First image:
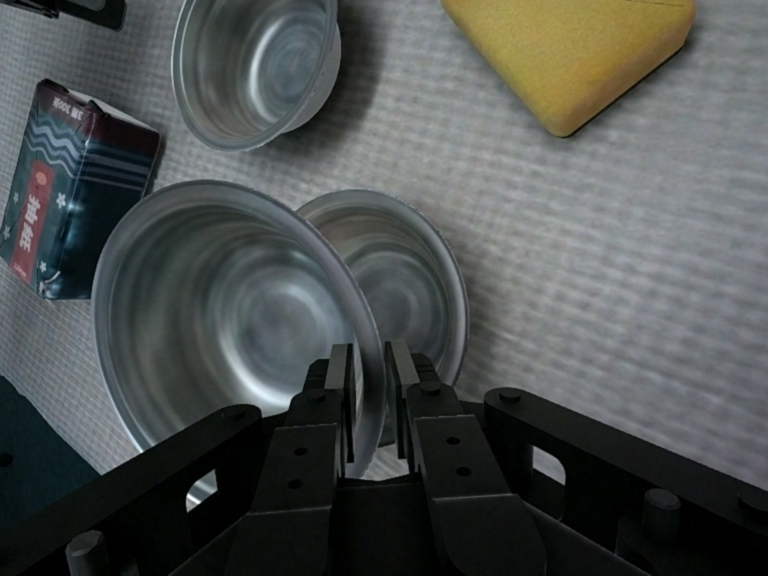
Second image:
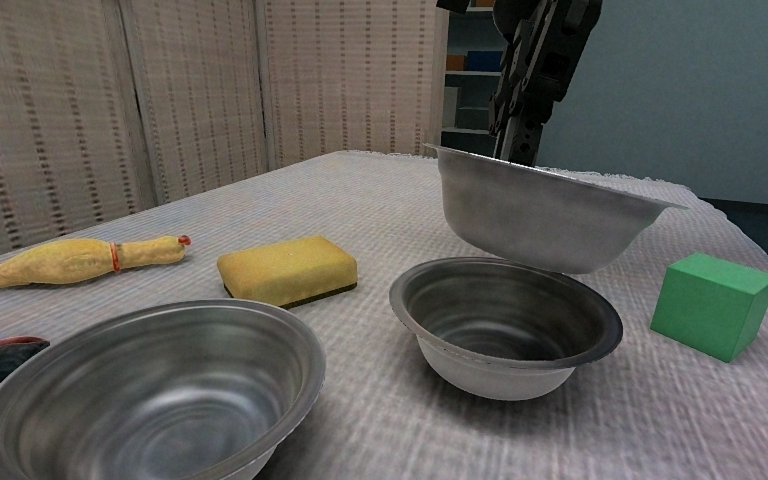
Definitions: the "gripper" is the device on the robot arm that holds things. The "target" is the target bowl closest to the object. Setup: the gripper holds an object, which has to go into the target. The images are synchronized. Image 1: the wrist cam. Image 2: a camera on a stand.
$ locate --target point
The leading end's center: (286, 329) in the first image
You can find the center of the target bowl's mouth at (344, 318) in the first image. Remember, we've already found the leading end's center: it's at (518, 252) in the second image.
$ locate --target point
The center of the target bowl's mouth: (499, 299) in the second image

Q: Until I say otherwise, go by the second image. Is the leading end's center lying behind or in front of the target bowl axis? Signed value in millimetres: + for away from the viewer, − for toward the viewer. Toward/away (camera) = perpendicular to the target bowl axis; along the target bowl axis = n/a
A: -7
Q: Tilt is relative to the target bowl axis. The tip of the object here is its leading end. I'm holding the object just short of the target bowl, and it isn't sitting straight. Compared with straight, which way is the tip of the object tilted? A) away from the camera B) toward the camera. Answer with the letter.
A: B
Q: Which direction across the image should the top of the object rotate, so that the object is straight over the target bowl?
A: Left
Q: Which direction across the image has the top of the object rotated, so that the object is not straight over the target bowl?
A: Right
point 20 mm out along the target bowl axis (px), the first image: (321, 320)
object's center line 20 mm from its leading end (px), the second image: (529, 218)
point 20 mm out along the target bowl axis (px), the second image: (503, 269)
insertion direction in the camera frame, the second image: [-0.03, 0.94, 0.35]
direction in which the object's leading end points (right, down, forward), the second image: [-0.23, 0.95, 0.22]
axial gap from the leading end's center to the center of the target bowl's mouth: 35 mm
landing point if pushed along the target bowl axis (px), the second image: (510, 307)
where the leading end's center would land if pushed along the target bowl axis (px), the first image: (330, 325)
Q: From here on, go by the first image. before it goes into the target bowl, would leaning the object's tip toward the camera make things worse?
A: no
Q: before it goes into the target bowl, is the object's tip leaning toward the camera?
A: no
